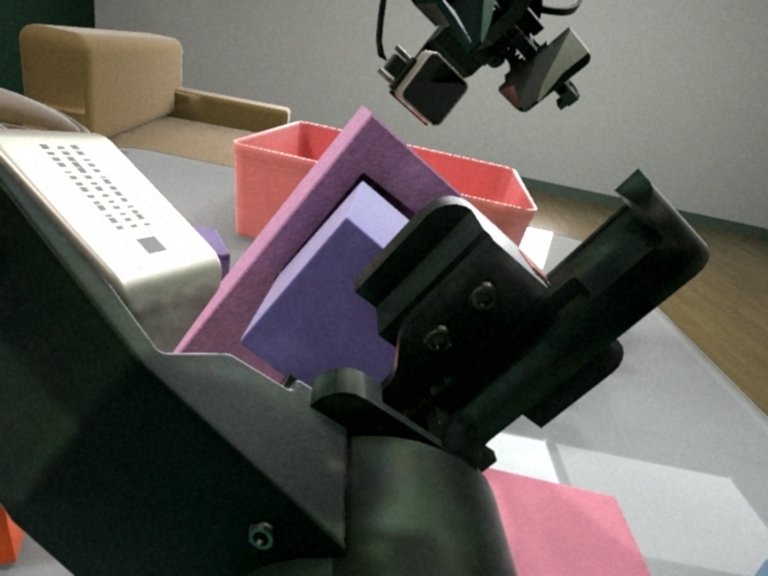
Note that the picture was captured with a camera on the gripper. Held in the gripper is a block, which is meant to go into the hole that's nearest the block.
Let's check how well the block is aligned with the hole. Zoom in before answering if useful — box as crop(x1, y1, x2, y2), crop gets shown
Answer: crop(200, 120, 560, 480)
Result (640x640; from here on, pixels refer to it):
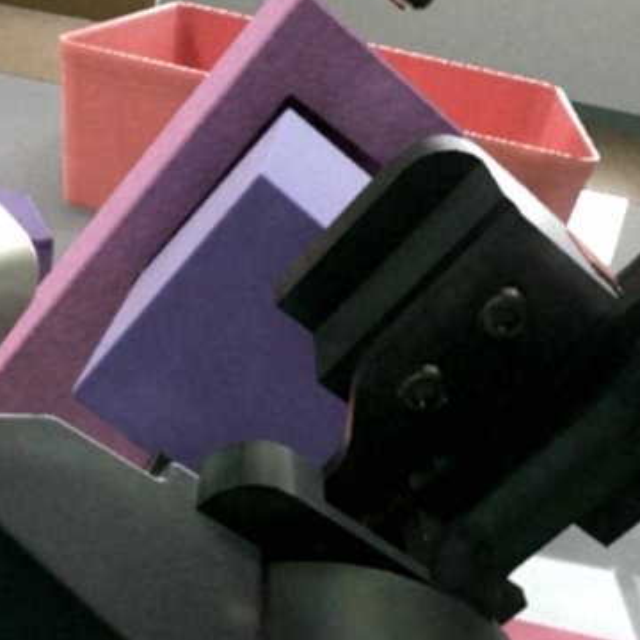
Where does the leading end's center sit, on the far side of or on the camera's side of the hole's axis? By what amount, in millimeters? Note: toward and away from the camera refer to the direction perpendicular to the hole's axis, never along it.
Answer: Camera's side, 2.4 mm
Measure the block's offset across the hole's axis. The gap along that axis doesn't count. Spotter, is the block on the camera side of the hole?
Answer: Yes
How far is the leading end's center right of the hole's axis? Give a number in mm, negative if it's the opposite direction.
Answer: -1.6
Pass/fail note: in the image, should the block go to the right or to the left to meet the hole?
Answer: To the right
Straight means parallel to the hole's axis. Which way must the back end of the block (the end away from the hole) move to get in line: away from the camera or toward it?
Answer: Away from the camera
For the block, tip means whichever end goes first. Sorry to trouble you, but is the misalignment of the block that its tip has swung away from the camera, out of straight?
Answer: Yes
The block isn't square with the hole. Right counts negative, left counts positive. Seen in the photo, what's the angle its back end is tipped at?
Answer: 12°
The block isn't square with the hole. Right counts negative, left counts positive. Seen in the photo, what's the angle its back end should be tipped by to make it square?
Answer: -12°
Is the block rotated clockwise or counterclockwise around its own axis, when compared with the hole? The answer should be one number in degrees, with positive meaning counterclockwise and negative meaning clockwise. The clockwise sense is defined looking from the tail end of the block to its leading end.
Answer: 0
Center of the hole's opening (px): (305, 259)
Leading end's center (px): (304, 272)
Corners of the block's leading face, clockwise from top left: (292, 102), (474, 267), (314, 420), (138, 278)
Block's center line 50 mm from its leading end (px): (284, 361)
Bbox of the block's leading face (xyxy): [138, 102, 474, 420]
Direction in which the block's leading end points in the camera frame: [0.06, -0.38, 0.92]
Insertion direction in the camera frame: [-0.19, -0.44, 0.88]
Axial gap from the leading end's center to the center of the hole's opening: 11.5 mm
